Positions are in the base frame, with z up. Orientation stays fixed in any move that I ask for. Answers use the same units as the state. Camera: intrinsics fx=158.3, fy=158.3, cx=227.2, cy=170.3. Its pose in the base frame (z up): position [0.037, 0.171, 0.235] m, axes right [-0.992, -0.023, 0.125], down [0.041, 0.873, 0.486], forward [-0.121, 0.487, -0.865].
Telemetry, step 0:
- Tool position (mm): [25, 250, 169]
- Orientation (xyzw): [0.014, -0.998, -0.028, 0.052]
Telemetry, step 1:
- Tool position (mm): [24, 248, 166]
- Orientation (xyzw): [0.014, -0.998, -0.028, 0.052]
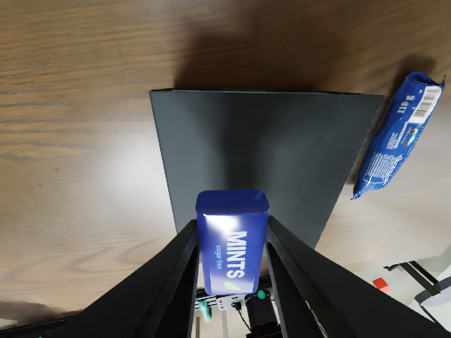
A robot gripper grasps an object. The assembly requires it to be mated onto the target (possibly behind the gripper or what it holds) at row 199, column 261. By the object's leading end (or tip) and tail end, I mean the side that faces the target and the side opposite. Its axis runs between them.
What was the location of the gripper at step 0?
[25, 250, 169]
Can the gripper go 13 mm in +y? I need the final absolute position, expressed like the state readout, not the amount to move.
[24, 261, 166]
